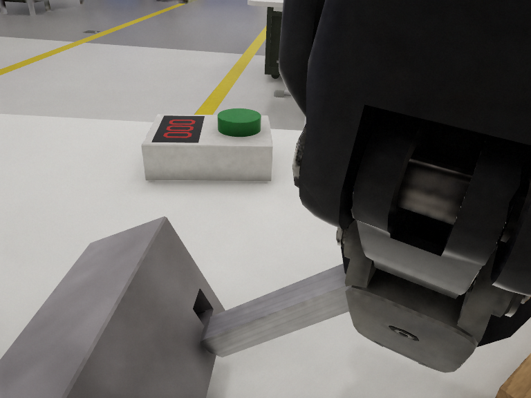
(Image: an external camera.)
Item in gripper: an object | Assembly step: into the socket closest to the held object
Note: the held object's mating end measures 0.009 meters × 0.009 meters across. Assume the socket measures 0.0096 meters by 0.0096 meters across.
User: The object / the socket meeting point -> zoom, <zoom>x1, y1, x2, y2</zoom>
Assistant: <zoom>150, 228, 320, 398</zoom>
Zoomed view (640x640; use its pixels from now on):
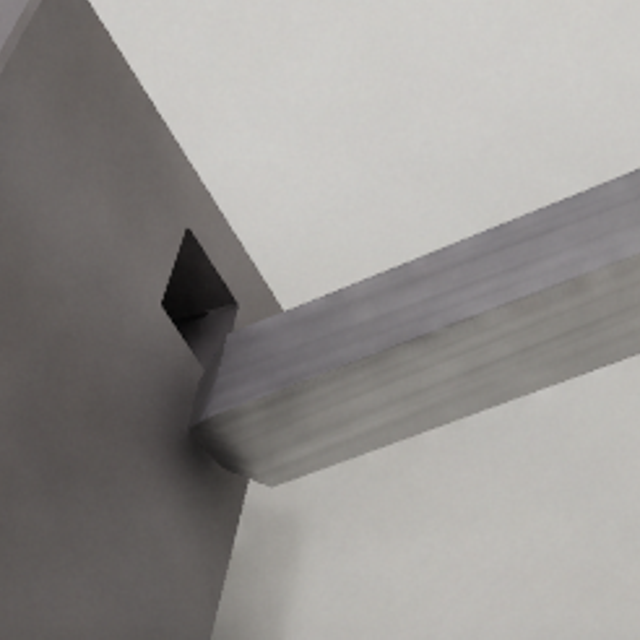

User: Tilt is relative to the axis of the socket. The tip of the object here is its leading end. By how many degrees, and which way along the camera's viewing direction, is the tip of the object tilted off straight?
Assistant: 3.5° away from the camera

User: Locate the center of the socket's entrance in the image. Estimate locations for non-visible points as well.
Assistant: (201, 304)

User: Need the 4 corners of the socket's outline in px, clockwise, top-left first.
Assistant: (187, 224), (239, 305), (216, 387), (160, 304)

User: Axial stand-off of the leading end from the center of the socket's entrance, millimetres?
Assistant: 0.5 mm

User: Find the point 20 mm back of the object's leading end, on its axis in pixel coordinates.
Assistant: (422, 343)

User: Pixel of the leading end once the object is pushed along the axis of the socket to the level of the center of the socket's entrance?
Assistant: (204, 426)

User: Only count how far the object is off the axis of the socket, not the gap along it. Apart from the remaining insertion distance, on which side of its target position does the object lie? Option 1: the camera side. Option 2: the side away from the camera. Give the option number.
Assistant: 1

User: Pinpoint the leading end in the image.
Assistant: (209, 425)

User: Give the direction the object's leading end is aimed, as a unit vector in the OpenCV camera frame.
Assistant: [-0.86, 0.41, 0.31]

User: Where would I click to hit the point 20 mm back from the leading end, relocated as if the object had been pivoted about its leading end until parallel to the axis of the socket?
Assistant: (435, 366)

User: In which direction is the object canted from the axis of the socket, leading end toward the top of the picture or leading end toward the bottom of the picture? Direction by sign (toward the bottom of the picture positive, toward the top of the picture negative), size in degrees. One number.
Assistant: 5.6

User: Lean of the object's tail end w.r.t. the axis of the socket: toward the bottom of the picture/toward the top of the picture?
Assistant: up
